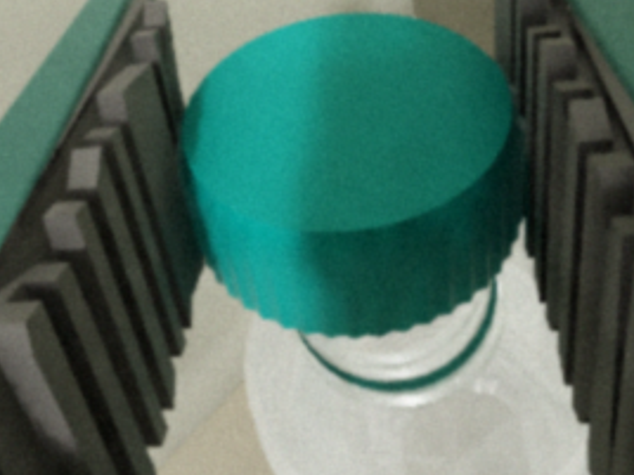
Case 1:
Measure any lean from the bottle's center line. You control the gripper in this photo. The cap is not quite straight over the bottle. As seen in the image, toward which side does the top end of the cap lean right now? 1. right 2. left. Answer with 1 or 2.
1
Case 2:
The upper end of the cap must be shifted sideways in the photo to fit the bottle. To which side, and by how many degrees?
Left, 11°
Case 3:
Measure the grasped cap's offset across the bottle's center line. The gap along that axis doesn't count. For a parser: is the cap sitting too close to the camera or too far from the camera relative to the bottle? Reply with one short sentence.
It is too close to the camera.
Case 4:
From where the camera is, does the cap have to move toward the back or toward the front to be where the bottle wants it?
back
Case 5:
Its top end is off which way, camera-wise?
Away from the camera.
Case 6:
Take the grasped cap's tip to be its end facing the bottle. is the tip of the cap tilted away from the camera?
no
